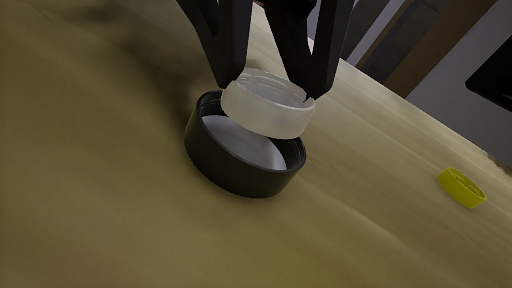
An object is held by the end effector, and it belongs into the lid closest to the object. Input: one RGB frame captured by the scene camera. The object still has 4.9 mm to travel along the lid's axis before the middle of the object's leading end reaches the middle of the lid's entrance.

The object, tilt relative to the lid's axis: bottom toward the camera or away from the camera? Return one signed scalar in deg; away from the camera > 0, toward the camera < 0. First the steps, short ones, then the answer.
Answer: If it were straight, the object would be seen about 64° from end-on
It's seen about 67° from end-on
Its back end leans 67 - 64 = 3° away from the camera, so its bottom points toward the camera
Answer: -3
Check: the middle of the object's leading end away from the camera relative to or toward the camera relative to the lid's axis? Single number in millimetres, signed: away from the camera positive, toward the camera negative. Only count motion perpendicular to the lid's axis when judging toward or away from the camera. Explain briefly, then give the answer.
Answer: Bottom at (262, 115), lid at (255, 126)
Gap along the axis ≈ 4.9 mm
Pushed straight in, it lands at (255, 126)
Its miss has a component of 0.4 px away from the camera
Scale that way ≈ 1.34 px/mm
Offset = 0.4 / 1.34 = 0.3 mm
Answer: 0.3
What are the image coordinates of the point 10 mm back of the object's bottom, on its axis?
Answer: (272, 89)
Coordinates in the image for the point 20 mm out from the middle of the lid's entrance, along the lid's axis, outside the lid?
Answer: (284, 78)
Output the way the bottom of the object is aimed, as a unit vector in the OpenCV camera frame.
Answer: [-0.33, 0.81, 0.49]
